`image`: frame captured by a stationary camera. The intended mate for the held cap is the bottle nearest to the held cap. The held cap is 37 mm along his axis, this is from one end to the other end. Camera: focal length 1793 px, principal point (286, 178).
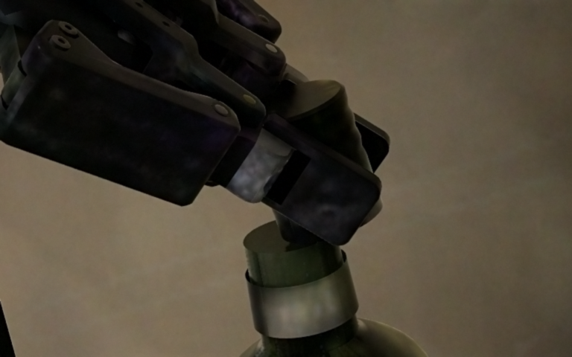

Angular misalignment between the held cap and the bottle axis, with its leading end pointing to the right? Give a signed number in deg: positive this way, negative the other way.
7
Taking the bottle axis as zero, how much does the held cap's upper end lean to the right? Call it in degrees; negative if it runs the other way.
-7
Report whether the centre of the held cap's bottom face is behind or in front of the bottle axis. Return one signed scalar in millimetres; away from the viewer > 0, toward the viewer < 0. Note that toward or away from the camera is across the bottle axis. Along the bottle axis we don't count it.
-7.5
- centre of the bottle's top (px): (289, 233)
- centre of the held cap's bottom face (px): (331, 218)
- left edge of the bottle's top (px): (242, 243)
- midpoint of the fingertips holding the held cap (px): (369, 192)
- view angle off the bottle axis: 69°
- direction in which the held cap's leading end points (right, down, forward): [0.31, 0.89, 0.33]
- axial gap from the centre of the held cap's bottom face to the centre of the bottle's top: 4.8 mm
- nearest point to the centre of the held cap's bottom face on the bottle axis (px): (285, 218)
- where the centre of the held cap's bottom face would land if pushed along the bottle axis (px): (334, 233)
